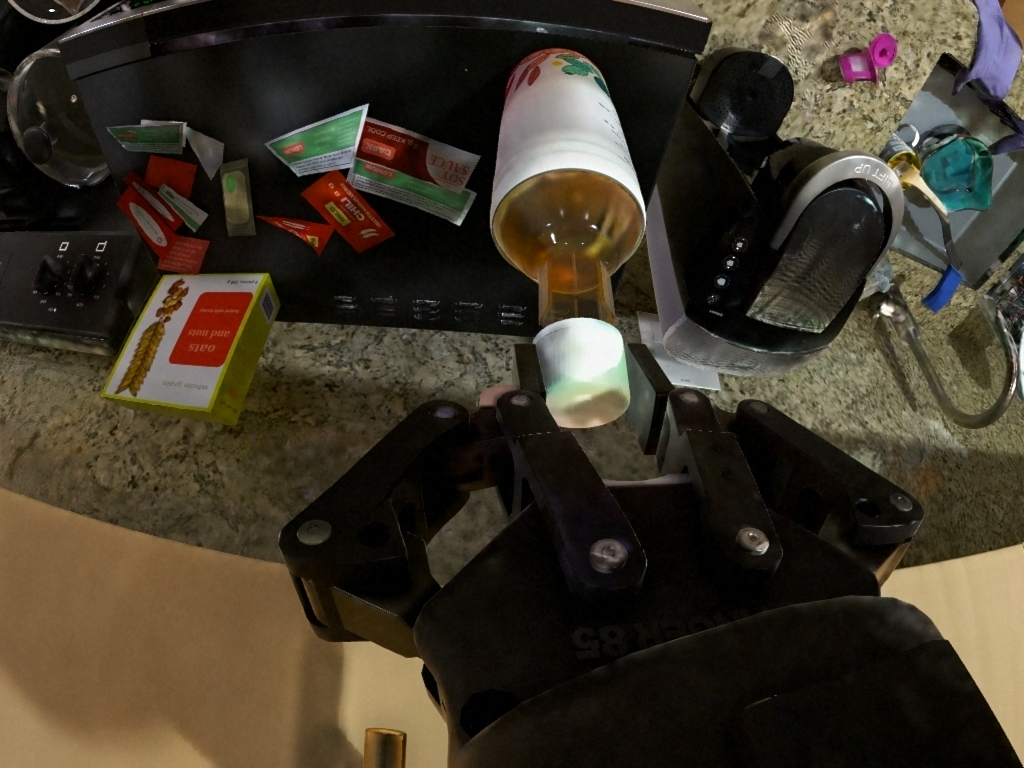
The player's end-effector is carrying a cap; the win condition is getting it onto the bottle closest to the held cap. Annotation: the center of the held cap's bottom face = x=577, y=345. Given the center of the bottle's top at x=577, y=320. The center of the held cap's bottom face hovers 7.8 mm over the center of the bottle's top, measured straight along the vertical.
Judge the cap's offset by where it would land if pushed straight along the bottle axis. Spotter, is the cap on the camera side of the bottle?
No

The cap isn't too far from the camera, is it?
Yes, it is.

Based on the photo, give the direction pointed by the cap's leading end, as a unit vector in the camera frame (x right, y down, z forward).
[0.02, -0.84, 0.54]

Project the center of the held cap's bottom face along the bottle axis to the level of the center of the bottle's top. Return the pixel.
x=576, y=328
